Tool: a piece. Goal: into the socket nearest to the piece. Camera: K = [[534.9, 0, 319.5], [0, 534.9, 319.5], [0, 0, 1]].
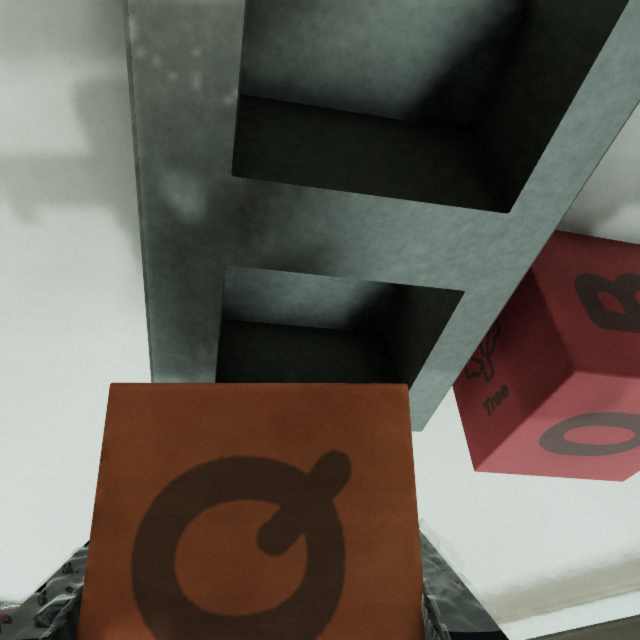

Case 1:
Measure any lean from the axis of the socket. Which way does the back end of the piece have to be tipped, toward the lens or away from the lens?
Toward the lens

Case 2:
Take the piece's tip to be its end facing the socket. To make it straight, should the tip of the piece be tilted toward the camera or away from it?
The tip should be tilted 19° away from the camera.

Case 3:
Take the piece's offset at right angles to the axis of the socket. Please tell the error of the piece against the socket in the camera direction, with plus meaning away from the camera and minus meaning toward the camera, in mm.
-5.7 mm

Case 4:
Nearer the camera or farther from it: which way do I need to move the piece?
Farther from it.

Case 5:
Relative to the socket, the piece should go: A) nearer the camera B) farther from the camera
B

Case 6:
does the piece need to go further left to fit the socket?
no

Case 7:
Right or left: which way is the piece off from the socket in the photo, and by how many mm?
Left, 13.5 mm

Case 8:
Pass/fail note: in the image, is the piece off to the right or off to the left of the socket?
Off to the left
